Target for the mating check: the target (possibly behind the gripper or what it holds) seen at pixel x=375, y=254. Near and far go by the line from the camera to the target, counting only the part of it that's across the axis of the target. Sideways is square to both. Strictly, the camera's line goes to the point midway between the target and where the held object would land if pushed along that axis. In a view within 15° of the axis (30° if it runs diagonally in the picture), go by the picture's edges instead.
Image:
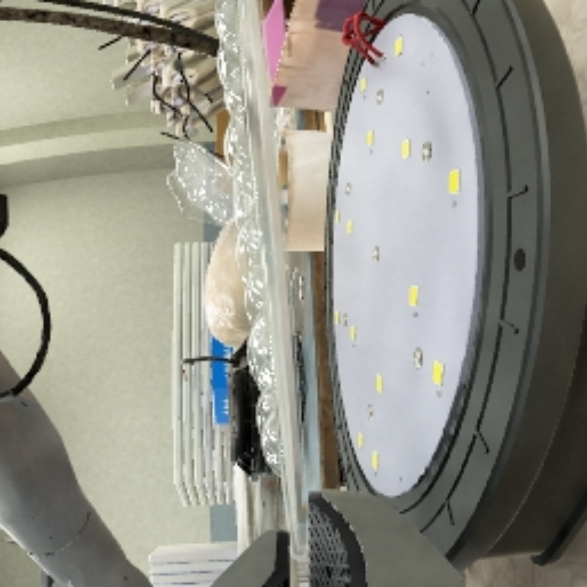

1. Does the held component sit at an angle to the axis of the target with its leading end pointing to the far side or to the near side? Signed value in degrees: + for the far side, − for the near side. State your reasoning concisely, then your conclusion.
If it were straight, the held component would be seen about 86° from end-on
It's seen about 89° from end-on
Its tail end leans 89 - 86 = 3° to the far side, so its leading end points to the near side
Answer: -3
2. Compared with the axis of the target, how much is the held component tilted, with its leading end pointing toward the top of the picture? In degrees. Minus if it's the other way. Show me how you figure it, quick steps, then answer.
Leading end at (267,225)
10 mm back along its center line: (234,229)
If it were straight, that would be at (234,226)
The difference has a component of 3.2 px toward the bottom of the picture
At about 3.21 px/mm, that's 3.2 / 3.21 = 1.0 mm
Its tail end leans asin(1.0 / 10) = 6° that way, so its leading end points toward the top of the picture
Answer: 6
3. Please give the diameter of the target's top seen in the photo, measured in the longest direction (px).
484
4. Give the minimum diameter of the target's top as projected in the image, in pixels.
142
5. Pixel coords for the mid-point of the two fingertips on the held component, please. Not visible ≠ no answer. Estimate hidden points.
(300,535)
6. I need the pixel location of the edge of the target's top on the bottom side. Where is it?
(363,477)
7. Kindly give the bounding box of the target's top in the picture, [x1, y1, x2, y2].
[331, 13, 474, 497]
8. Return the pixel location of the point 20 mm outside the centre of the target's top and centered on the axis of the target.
(311,252)
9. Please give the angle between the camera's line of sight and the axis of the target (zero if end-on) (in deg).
76
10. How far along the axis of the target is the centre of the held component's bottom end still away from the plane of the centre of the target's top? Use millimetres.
33.9 mm
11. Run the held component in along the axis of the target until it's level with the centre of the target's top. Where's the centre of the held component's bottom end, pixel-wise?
(378,229)
